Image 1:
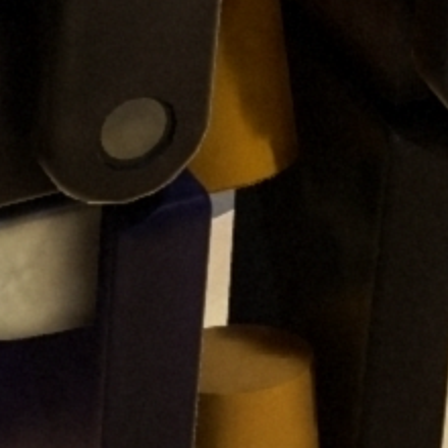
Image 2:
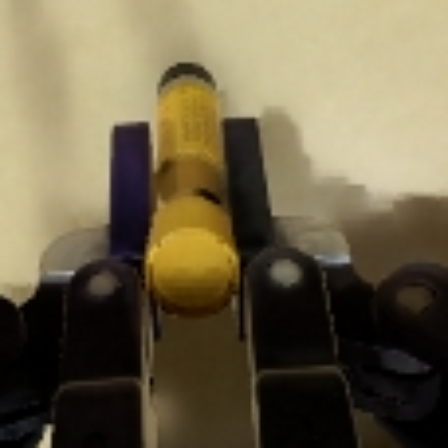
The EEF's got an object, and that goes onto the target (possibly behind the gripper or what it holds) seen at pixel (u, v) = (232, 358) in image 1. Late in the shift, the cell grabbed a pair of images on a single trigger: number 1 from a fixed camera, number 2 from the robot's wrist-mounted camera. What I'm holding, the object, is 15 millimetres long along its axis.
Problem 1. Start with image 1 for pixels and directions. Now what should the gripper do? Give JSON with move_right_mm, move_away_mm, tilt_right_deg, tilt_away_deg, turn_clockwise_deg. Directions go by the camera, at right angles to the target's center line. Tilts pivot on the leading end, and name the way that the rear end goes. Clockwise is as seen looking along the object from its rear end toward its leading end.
{"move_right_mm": 2.1, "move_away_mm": -2.5, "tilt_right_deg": 4, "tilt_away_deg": -8, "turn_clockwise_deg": 0}

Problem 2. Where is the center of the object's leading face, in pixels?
(191, 170)

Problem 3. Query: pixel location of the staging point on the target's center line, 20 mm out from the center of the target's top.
(217, 97)

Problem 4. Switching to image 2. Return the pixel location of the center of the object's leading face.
(190, 238)

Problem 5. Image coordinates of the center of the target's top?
(194, 215)

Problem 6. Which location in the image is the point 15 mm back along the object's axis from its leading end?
(191, 274)

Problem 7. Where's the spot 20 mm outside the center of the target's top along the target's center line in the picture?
(197, 274)

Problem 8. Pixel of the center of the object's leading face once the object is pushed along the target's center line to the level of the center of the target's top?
(189, 200)

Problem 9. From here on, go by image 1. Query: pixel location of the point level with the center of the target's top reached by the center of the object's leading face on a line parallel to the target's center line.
(202, 345)
